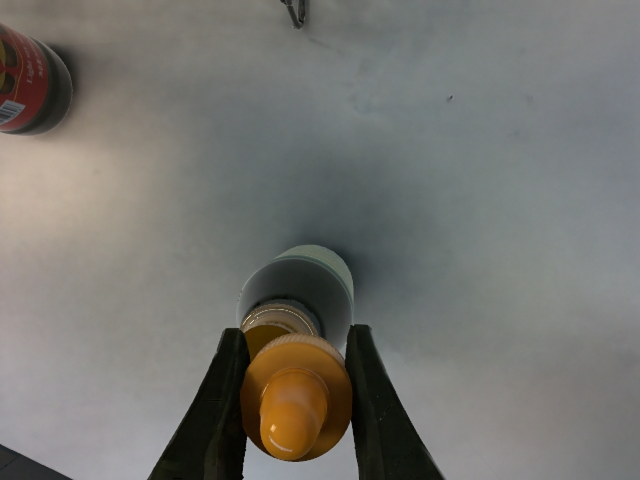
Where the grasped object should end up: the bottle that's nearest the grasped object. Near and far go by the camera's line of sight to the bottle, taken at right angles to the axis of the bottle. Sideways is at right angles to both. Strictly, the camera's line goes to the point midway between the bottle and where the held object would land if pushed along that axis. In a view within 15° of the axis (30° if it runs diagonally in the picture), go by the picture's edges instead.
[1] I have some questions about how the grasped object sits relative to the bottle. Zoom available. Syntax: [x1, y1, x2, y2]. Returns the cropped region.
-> [220, 250, 450, 480]
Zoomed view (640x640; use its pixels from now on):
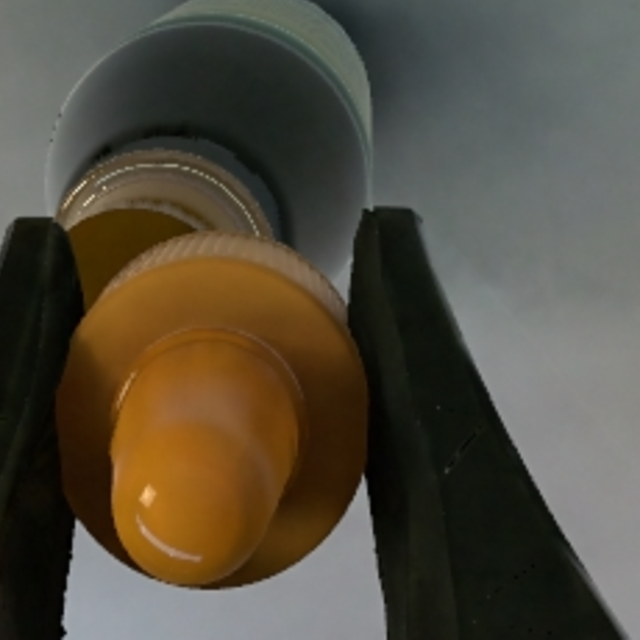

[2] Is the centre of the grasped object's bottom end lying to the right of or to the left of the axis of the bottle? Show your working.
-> Leading end at (220, 377), bottle at (134, 312)
Gap along the axis ≈ 14.4 mm
Pushed straight on, it lands at (234, 330)
Its miss has a component of 99.5 px to the right
Scale that way ≈ 8.49 px/mm
Offset = 99.5 / 8.49 = 11.7 mm
=> right

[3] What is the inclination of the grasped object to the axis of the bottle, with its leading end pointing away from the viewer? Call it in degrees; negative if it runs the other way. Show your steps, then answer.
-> If it were straight, the grasped object would be seen about 23° from end-on
It's seen about 12° from end-on
Its back end leans 23 - 12 = 11° toward the viewer, so its leading end points away from the viewer
=> 11

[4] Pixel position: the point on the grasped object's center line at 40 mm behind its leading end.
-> (192, 494)

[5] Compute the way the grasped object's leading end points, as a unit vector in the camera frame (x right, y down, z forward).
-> [0.01, 0.10, 0.99]

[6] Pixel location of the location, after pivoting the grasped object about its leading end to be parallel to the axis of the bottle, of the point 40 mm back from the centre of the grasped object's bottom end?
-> (157, 583)

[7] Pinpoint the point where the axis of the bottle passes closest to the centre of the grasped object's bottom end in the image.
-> (109, 357)
